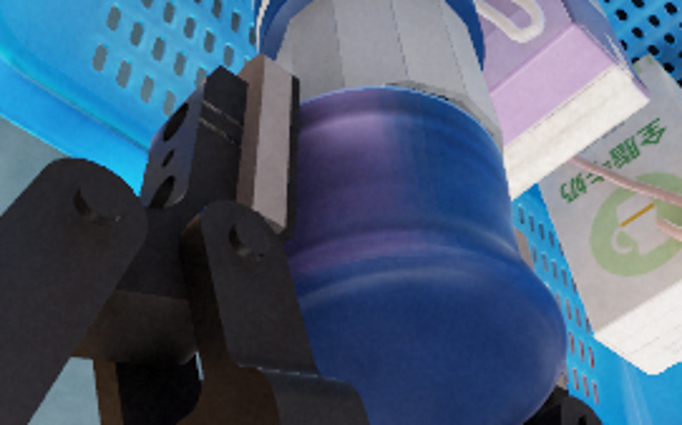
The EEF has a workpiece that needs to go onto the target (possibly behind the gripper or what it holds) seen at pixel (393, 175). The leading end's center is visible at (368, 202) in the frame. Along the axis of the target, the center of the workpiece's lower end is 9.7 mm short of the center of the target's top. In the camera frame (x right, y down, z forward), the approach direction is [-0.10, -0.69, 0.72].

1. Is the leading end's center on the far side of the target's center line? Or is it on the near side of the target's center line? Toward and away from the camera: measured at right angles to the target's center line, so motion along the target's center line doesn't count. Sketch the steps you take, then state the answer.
Leading end at (368, 202), target at (393, 175)
Gap along the axis ≈ 9.7 mm
Pushed straight on, it lands at (362, 164)
Its miss has a component of 15.5 px to the near side
Scale that way ≈ 4.26 px/mm
Offset = 15.5 / 4.26 = 3.6 mm
Final answer: Near side

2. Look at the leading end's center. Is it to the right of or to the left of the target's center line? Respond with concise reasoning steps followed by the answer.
Leading end at (368, 202), target at (393, 175)
Gap along the axis ≈ 9.7 mm
Pushed straight on, it lands at (362, 164)
Its miss has a component of 28.8 px left
Scale that way ≈ 5.65 px/mm
Offset = 28.8 / 5.65 = 5.1 mm
Final answer: Left

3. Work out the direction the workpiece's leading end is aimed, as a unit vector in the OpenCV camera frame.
[-0.09, -0.68, 0.73]
